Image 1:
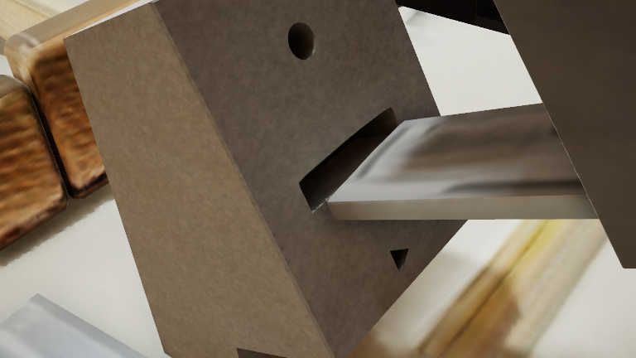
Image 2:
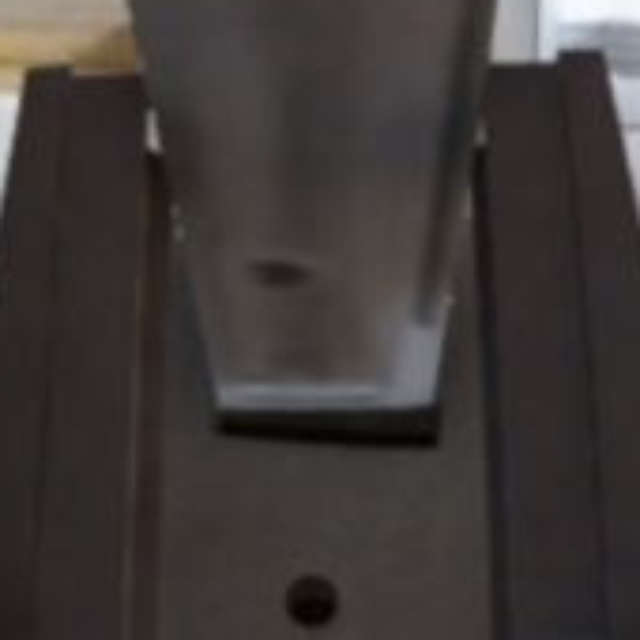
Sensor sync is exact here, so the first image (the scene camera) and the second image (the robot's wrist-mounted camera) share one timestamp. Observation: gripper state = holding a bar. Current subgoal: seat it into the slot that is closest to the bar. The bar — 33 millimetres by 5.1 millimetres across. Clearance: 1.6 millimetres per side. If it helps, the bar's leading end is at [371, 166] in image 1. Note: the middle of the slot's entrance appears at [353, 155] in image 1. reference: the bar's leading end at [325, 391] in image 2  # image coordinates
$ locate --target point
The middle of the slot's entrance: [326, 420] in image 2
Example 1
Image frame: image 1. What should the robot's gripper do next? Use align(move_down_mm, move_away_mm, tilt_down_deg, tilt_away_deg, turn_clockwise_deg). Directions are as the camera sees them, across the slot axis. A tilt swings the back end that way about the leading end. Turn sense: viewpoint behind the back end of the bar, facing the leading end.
align(-2.9, -1.9, 0, 0, 5)
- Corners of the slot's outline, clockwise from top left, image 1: [297, 181], [390, 103], [402, 133], [312, 213]
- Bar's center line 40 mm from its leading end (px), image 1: [527, 155]
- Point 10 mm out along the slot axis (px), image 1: [386, 152]
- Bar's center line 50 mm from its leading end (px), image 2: [321, 248]
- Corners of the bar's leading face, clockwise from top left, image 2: [218, 377], [431, 374], [432, 405], [217, 408]
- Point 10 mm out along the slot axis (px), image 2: [325, 398]
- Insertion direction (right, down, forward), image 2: [0.10, 0.42, 0.90]
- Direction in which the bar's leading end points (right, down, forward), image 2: [0.09, 0.42, 0.90]
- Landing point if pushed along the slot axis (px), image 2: [325, 399]
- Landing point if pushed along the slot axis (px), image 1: [360, 167]
